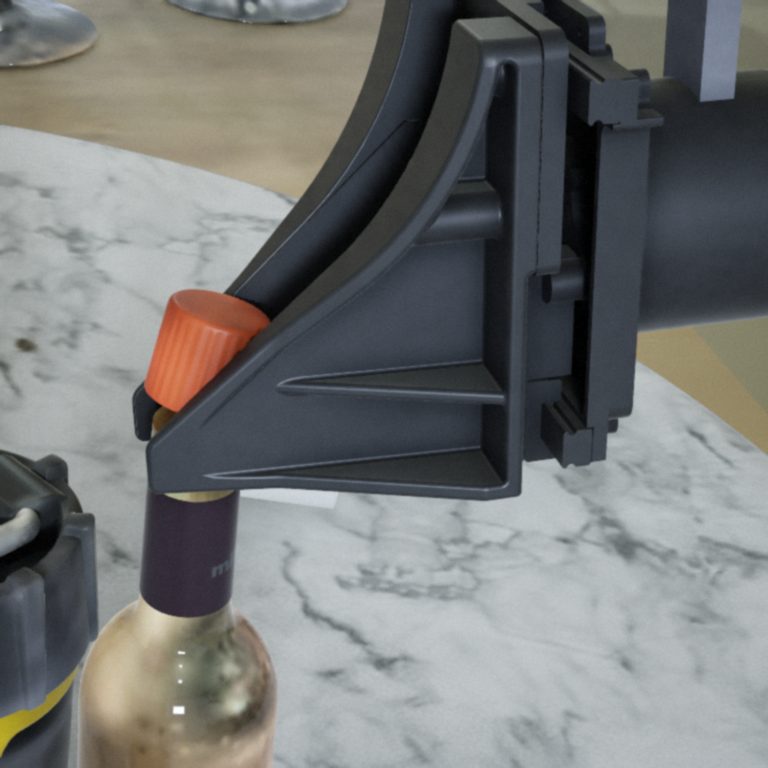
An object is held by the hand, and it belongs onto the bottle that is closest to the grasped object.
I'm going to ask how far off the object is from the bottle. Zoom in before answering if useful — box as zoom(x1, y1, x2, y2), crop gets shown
zoom(50, 250, 300, 500)
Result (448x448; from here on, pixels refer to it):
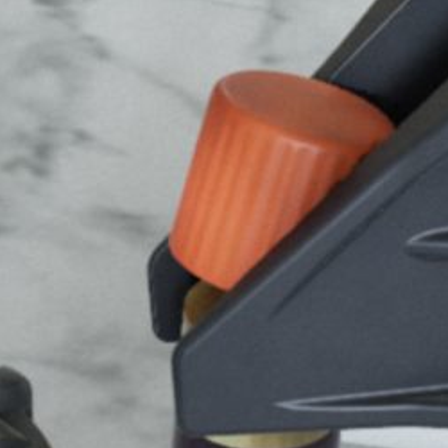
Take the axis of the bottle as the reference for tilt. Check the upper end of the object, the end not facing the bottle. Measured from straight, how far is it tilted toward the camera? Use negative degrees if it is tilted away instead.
-9°
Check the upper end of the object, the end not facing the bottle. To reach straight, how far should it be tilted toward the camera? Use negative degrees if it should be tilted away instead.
9°
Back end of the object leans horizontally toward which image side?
Right
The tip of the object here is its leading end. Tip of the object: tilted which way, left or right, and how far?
11° to the left
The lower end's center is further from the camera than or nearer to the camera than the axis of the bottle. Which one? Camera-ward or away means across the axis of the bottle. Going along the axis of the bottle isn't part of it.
further
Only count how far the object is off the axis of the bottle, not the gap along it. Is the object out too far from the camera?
Yes
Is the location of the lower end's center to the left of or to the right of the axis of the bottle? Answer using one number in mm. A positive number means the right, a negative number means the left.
-1.0
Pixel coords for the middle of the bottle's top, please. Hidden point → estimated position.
x=266, y=308
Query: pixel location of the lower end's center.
x=261, y=265
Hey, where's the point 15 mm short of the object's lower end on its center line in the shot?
x=292, y=156
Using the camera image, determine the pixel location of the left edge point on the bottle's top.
x=183, y=303
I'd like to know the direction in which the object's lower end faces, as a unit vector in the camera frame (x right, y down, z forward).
[-0.29, 0.90, 0.34]
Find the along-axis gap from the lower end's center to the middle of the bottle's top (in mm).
5.0
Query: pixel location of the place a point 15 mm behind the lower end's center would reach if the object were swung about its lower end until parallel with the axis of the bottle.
x=268, y=160
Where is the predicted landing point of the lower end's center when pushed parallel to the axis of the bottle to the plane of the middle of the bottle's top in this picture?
x=259, y=299
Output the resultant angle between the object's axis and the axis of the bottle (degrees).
14
